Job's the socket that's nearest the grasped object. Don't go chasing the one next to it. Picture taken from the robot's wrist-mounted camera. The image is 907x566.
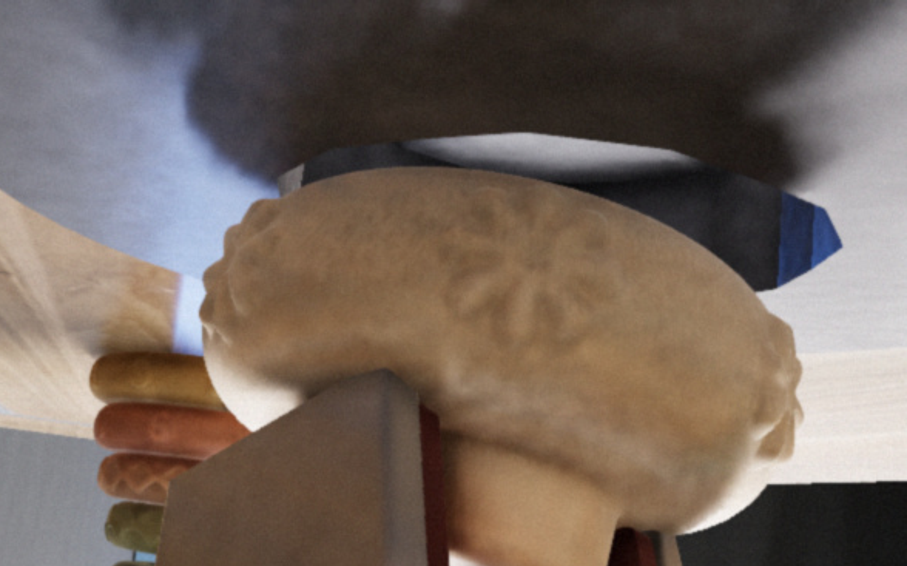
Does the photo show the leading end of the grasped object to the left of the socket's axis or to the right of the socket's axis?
left
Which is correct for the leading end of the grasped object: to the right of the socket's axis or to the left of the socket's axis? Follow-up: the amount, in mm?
left, 3 mm
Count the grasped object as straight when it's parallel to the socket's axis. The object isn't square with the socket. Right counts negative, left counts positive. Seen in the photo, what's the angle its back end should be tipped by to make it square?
-6°
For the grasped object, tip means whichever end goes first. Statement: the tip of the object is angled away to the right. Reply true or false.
true
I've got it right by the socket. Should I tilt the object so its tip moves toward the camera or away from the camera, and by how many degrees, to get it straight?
Tip toward the camera, 11°
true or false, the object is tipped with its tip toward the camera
false
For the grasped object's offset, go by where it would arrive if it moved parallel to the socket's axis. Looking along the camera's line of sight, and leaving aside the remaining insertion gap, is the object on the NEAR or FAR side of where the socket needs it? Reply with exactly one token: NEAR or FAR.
NEAR
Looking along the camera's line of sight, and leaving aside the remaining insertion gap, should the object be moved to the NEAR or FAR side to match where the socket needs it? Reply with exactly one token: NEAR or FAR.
FAR
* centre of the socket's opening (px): (546, 238)
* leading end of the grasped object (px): (507, 291)
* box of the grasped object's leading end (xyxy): [266, 151, 766, 387]
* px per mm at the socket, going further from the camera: 2.7
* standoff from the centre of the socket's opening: 9 mm
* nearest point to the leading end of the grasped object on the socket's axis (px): (538, 318)
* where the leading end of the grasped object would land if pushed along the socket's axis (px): (516, 203)
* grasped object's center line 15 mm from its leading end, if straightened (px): (490, 452)
